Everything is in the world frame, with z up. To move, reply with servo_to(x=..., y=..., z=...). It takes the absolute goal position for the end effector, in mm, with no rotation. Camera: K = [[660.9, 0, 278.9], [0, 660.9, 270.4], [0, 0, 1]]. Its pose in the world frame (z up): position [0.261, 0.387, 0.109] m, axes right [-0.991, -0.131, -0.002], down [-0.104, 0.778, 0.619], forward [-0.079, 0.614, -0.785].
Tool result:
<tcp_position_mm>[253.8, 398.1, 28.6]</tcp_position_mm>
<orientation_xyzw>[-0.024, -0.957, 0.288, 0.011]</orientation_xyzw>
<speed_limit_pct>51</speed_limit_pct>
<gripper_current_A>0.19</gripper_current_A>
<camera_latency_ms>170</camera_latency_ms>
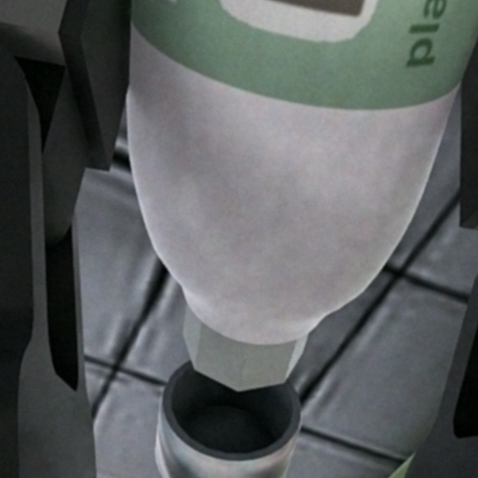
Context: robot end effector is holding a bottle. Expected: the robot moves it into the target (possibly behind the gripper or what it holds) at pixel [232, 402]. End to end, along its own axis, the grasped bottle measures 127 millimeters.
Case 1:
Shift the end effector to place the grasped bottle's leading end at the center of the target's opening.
servo_to(x=254.3, y=410.7, z=30.7)
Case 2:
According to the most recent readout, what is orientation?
[-0.024, -0.957, 0.288, 0.011]
